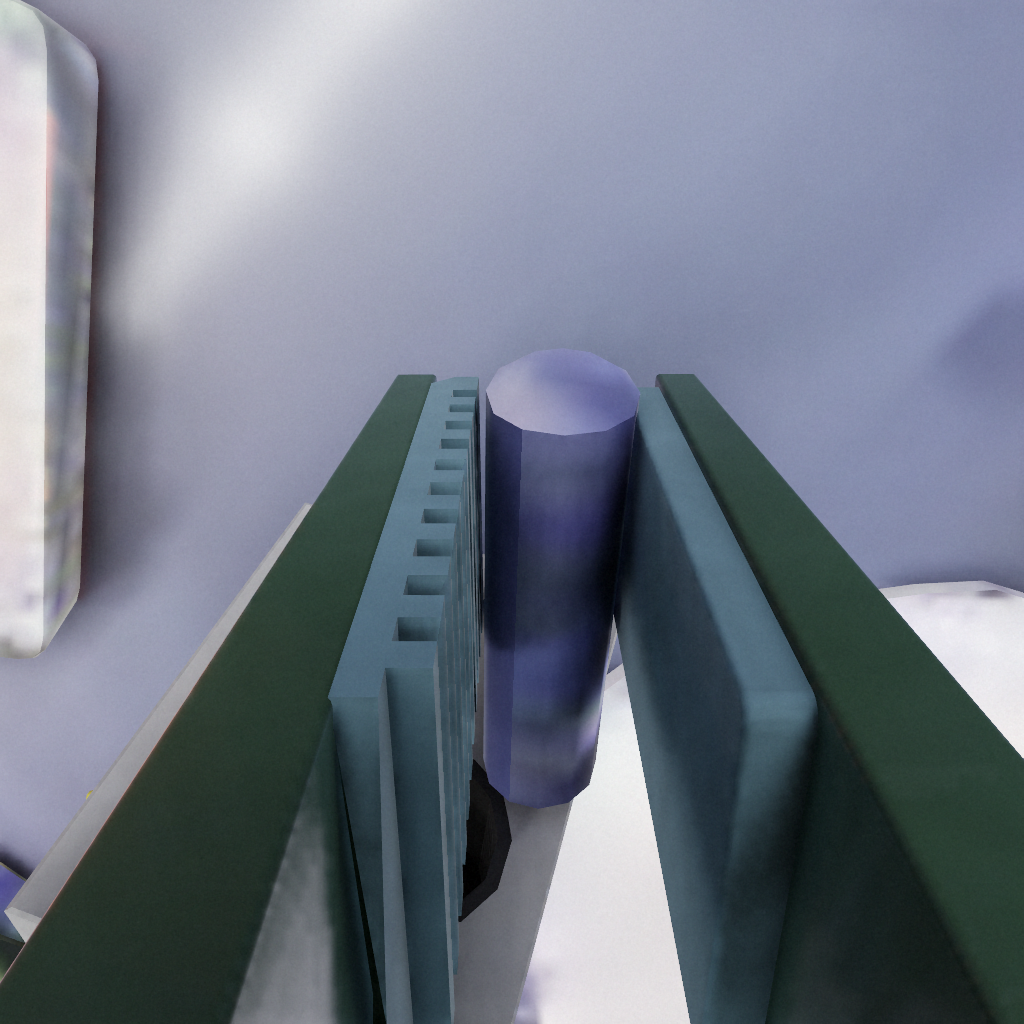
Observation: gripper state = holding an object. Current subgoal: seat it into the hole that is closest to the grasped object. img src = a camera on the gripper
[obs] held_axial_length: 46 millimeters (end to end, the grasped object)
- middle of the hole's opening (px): [424, 831]
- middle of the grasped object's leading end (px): [539, 765]
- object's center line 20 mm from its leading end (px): [546, 626]
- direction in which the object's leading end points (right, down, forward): [-0.02, 0.83, 0.56]
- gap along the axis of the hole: 10.5 mm
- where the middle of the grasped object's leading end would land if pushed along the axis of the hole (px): [527, 813]
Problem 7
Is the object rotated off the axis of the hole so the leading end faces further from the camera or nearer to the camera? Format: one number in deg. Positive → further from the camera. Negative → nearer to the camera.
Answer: -8
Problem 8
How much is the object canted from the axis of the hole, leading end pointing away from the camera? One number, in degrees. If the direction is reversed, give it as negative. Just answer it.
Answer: -8
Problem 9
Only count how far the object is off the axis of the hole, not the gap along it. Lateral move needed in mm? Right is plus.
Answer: -11.4 mm
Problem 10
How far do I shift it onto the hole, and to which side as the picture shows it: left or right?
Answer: 11.4 mm to the left
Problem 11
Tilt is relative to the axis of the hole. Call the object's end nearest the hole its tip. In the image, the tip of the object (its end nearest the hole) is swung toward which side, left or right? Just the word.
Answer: right
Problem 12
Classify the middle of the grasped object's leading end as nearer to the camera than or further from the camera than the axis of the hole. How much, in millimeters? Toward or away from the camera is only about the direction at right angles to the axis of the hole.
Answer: further, 4.2 mm
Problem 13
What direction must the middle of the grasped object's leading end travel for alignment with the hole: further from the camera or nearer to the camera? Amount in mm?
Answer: nearer, 4.2 mm
